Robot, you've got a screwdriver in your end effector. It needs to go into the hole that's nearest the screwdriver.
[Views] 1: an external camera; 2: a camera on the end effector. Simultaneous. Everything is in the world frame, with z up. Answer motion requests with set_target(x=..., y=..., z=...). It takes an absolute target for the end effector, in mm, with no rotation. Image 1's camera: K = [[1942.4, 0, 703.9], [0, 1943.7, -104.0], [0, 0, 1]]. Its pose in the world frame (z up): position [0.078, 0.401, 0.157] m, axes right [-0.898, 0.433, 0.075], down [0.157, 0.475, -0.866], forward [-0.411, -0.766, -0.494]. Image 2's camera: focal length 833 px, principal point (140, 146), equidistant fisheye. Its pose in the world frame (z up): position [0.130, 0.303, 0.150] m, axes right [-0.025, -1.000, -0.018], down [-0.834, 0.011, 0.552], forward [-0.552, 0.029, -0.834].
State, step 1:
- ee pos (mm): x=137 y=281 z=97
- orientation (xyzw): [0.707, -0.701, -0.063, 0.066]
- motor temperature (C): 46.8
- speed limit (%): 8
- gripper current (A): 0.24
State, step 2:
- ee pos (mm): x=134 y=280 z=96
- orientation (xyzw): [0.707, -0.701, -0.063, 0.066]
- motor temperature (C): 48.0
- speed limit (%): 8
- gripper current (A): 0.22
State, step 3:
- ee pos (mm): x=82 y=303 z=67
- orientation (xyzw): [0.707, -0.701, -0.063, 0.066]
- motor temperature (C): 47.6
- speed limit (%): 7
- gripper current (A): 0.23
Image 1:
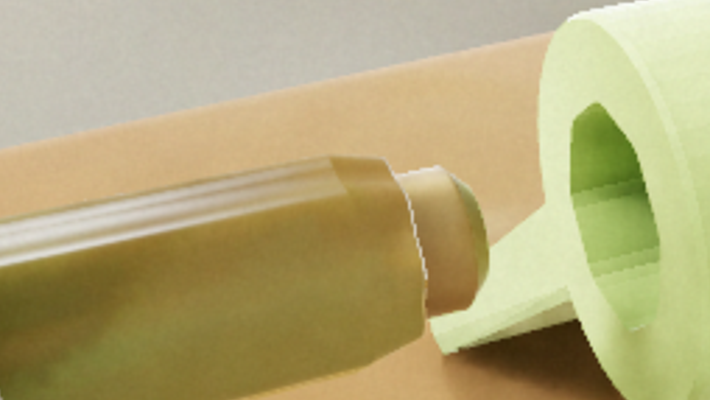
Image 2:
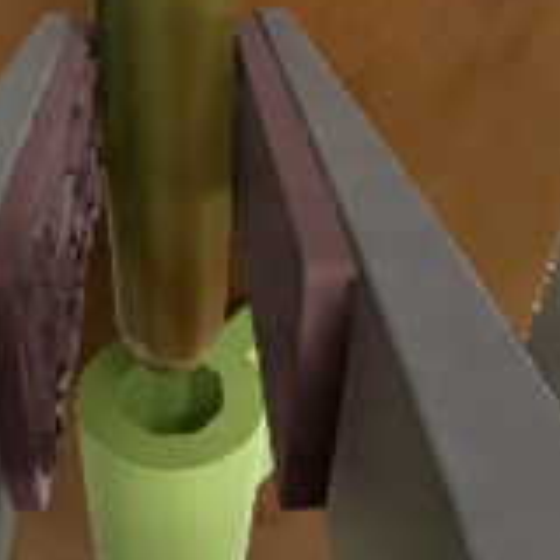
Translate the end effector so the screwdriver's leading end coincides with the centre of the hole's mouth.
set_target(x=71, y=303, z=65)
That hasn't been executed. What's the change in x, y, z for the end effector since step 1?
x=-55 y=22 z=-30
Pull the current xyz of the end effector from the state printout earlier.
x=82 y=303 z=67
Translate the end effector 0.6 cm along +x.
set_target(x=88, y=303, z=67)
